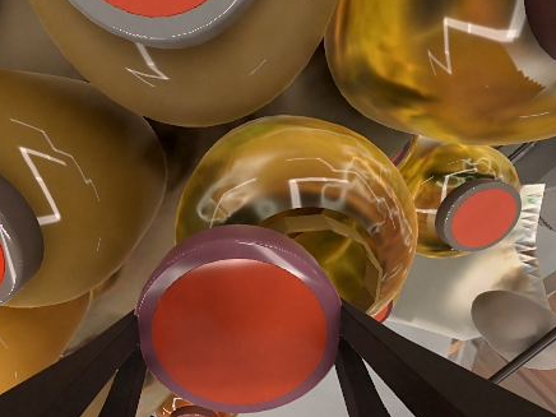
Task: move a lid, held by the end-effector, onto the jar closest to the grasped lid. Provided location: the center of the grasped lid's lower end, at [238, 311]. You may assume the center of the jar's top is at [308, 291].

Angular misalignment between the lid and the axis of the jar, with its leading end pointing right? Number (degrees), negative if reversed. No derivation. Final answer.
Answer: -1
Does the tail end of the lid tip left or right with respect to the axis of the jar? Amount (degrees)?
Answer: right, 1°
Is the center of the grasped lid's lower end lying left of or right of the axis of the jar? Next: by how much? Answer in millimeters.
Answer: left, 29.5 mm
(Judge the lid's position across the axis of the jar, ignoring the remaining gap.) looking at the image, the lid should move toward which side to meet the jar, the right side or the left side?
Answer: the right side
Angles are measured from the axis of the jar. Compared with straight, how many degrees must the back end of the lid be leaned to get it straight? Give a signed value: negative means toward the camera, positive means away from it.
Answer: +7°
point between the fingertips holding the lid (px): [238, 311]
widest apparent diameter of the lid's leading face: 185 px
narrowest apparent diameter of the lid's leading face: 158 px
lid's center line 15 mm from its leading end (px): [239, 338]
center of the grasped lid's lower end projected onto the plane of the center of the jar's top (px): [238, 292]
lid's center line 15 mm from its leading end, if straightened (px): [238, 342]
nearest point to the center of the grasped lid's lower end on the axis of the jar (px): [315, 310]
